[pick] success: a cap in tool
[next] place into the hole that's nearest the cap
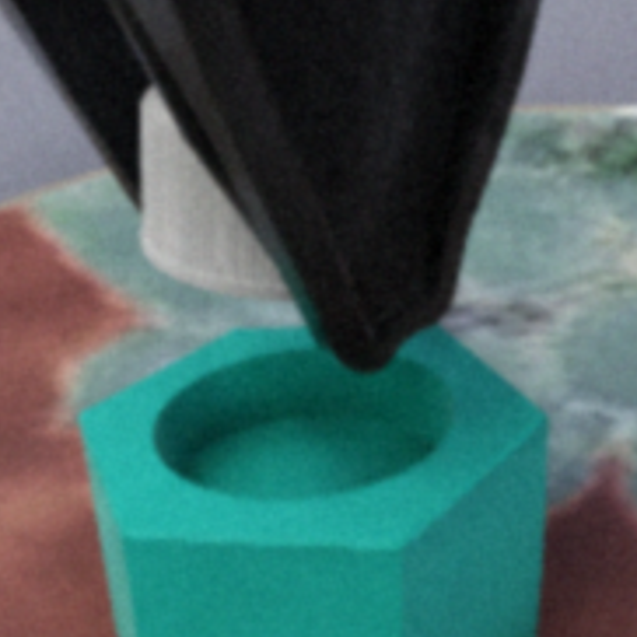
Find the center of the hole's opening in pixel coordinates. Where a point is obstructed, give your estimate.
[303, 414]

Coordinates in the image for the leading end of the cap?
[299, 238]

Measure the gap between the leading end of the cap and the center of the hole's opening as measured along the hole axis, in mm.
18.4 mm

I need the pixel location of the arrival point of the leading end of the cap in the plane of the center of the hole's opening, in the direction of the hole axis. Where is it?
[316, 410]

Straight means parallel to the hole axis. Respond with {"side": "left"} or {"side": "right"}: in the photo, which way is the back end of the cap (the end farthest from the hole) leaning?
{"side": "right"}

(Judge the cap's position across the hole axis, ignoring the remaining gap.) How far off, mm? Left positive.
-1.4 mm

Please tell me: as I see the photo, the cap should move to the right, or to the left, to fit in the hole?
To the left

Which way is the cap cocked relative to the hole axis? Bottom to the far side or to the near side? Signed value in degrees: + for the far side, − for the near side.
0.7
